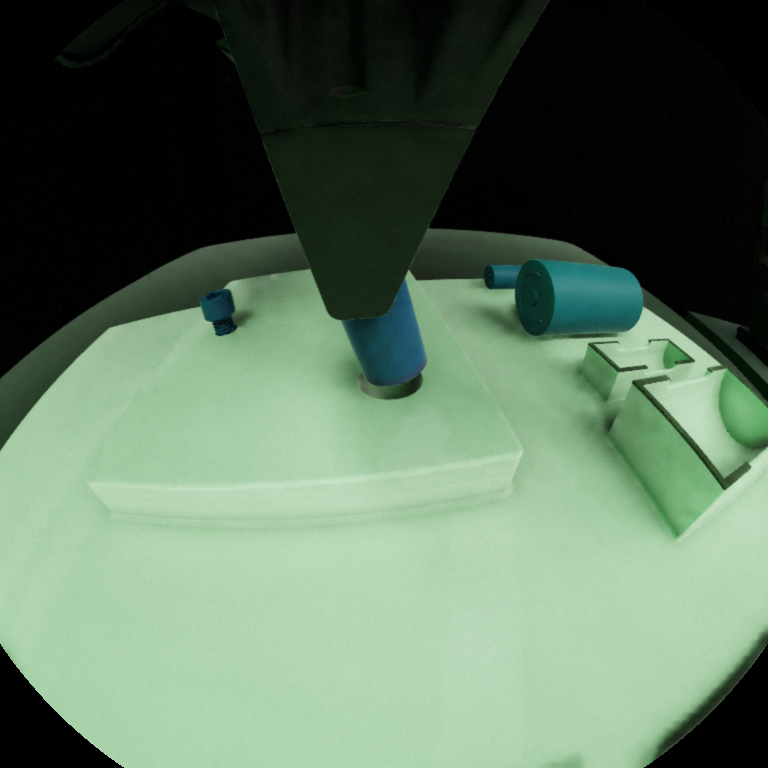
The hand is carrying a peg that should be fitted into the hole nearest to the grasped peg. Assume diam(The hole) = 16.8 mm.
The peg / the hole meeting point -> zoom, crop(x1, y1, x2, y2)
crop(340, 290, 500, 450)
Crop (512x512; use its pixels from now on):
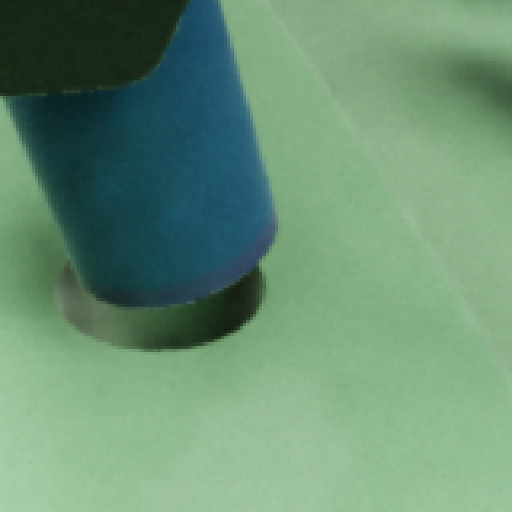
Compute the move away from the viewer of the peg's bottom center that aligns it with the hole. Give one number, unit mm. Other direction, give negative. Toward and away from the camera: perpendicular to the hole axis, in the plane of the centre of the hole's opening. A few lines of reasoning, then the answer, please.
Bottom at (177, 244), hole at (160, 283)
Gap along the axis ≈ 5.2 mm
Pushed straight in, it lands at (178, 298)
Its miss has a component of 15.5 px toward the viewer
Scale that way ≈ 7.29 px/mm
Offset = 15.5 / 7.29 = 2.1 mm
So: 2.1
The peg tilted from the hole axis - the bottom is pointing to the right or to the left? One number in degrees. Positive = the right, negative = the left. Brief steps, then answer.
Bottom at (177, 244)
10 mm back along its center line: (140, 133)
If it were straight, that would be at (174, 126)
The difference has a component of 34.5 px to the left
At about 14.07 px/mm, that's 34.5 / 14.07 = 2.5 mm
Its upper end leans asin(2.5 / 10) = 14° that way, so its bottom points to the right
So: 14
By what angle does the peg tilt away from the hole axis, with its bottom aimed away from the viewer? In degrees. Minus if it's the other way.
2
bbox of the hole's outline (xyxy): [56, 228, 264, 348]
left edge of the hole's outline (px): (55, 286)
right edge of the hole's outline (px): (264, 281)
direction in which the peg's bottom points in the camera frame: [0.28, 0.75, 0.60]
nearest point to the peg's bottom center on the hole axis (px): (158, 229)
